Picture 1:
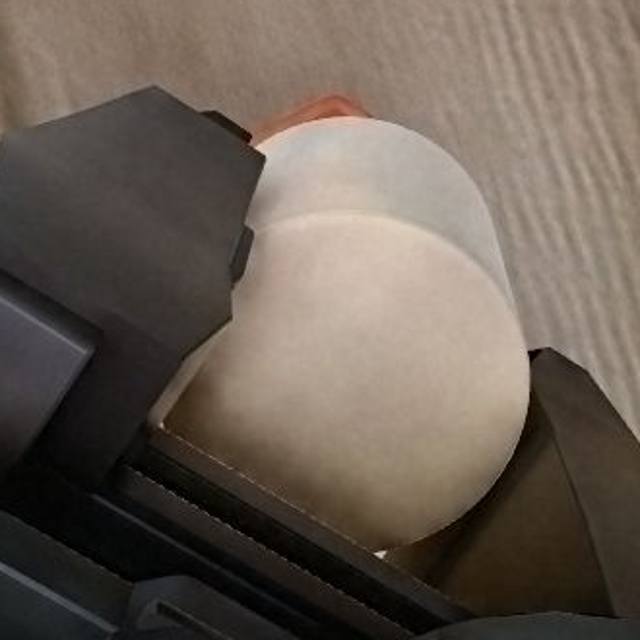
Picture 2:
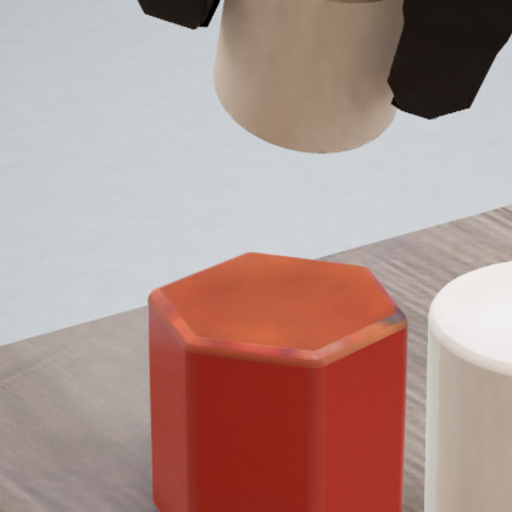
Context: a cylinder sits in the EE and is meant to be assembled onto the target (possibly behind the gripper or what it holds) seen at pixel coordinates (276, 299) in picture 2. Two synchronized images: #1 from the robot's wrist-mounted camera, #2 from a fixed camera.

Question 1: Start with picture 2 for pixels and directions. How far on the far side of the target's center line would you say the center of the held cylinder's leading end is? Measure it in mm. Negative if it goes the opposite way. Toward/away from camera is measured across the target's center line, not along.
-1.3

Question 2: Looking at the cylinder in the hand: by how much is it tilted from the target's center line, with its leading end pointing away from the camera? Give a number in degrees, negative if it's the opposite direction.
+23

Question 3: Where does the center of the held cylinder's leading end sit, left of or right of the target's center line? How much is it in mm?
Right, 4.4 mm

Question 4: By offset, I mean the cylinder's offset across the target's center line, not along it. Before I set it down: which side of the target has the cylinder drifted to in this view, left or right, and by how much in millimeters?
Right, 4.4 millimeters

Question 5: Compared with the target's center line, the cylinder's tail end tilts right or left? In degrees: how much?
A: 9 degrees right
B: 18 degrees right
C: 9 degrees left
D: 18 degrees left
A

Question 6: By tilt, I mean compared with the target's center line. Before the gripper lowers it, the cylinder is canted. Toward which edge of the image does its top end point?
Right
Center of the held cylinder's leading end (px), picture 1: (347, 259)
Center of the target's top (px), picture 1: (321, 262)
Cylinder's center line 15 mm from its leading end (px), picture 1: (348, 318)
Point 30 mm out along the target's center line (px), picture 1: (311, 239)
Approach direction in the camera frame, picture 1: [-0.03, 0.18, 0.98]
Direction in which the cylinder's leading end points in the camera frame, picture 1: [-0.05, -0.24, 0.97]
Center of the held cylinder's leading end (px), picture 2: (305, 89)
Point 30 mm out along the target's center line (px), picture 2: (277, 124)
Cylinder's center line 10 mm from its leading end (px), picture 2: (316, 40)
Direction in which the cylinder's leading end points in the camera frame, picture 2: [-0.19, 0.67, 0.72]
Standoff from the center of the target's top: 36.3 mm
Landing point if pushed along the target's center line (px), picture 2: (304, 303)
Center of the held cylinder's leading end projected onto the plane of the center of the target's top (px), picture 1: (352, 284)

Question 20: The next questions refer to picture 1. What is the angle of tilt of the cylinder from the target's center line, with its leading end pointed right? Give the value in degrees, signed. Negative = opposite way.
-1
